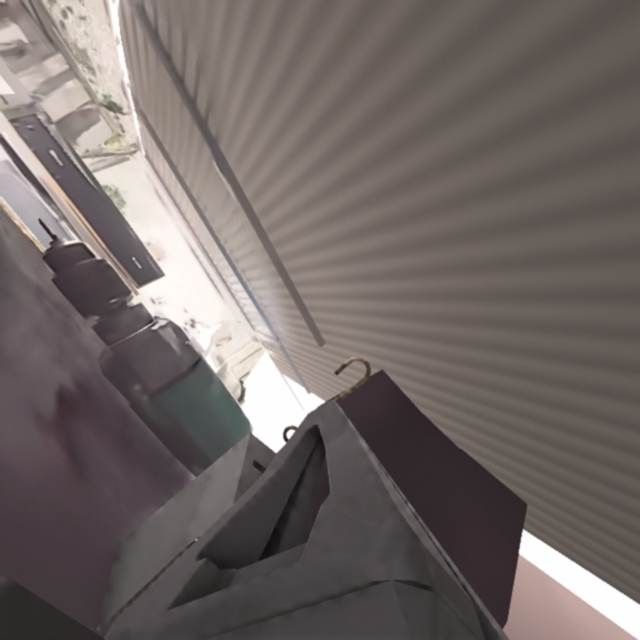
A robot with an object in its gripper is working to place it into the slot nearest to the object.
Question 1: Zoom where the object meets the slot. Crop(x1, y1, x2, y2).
crop(210, 430, 310, 530)
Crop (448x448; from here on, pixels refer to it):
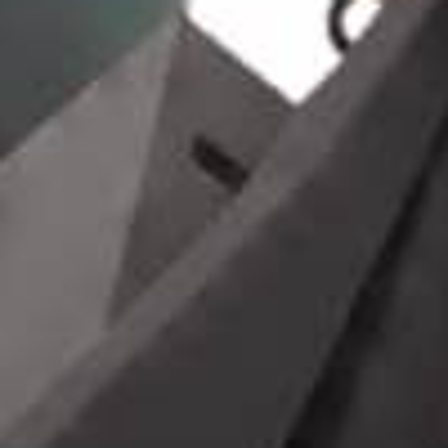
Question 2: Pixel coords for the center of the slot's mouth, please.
(230, 172)
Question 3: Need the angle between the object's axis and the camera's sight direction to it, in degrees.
69.1
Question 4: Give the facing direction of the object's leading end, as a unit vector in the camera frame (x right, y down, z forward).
[-0.78, 0.63, -0.01]
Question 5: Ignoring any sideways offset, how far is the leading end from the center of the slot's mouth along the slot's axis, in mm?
13.8 mm
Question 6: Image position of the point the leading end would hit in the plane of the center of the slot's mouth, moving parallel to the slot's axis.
(232, 132)
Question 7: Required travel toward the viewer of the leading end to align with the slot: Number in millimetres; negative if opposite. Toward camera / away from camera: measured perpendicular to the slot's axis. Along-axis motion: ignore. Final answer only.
3.5
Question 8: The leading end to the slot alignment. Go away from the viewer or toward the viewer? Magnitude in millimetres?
3.5 mm toward
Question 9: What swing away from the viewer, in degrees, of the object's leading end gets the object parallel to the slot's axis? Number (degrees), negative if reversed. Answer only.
7.6
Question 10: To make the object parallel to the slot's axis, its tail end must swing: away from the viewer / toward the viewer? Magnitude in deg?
7.6 degrees toward
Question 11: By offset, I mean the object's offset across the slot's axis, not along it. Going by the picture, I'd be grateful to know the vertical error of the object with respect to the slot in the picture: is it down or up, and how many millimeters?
Up, 2.8 mm
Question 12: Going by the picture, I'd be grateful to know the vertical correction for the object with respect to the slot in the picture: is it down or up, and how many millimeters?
Down, 2.8 mm
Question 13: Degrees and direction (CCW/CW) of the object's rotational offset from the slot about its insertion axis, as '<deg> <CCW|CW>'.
25.4 CW
